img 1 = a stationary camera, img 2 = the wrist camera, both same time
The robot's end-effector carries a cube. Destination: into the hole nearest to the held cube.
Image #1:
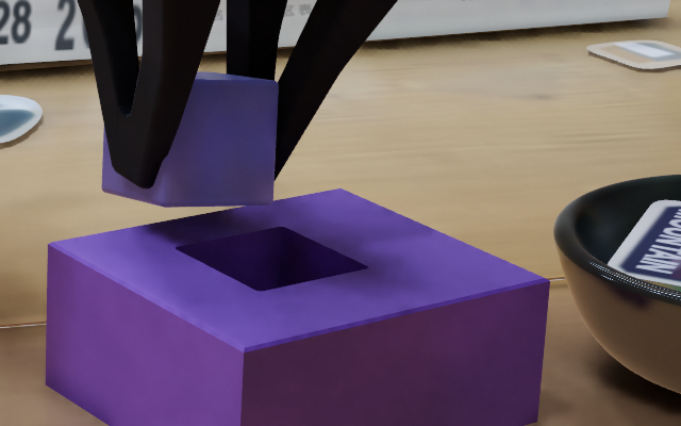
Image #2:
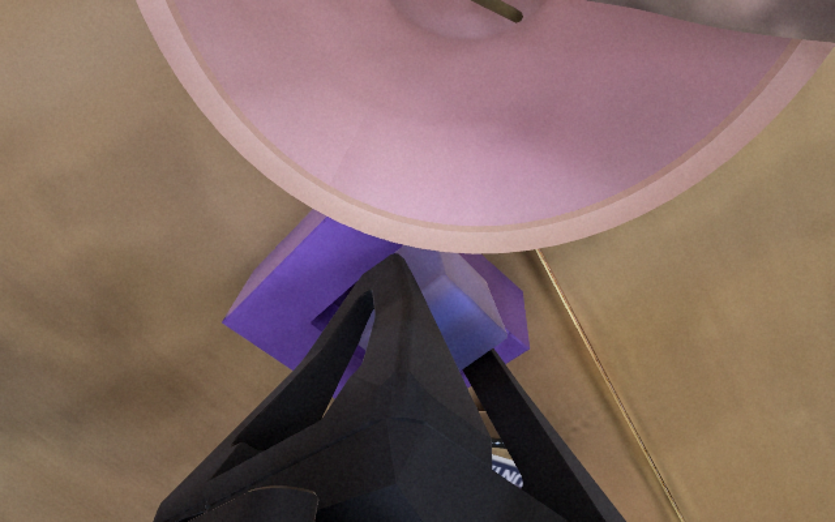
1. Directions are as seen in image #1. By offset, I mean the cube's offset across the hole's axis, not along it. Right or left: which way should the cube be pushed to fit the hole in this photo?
It should be pushed to the right.
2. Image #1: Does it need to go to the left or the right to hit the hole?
right
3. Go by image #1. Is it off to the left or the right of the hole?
left
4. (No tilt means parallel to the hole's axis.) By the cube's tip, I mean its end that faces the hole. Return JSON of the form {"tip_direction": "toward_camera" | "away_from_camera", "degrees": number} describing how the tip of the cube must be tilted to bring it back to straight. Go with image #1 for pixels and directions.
{"tip_direction": "away_from_camera", "degrees": 12}
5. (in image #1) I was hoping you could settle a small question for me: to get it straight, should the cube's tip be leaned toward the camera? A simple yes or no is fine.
No
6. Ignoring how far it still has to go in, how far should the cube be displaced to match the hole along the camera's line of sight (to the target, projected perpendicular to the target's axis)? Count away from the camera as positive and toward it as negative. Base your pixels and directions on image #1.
-21.2 mm
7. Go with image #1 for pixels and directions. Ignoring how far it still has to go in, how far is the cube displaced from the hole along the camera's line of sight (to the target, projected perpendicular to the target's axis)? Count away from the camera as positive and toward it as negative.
+21.2 mm
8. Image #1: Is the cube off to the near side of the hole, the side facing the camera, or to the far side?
far
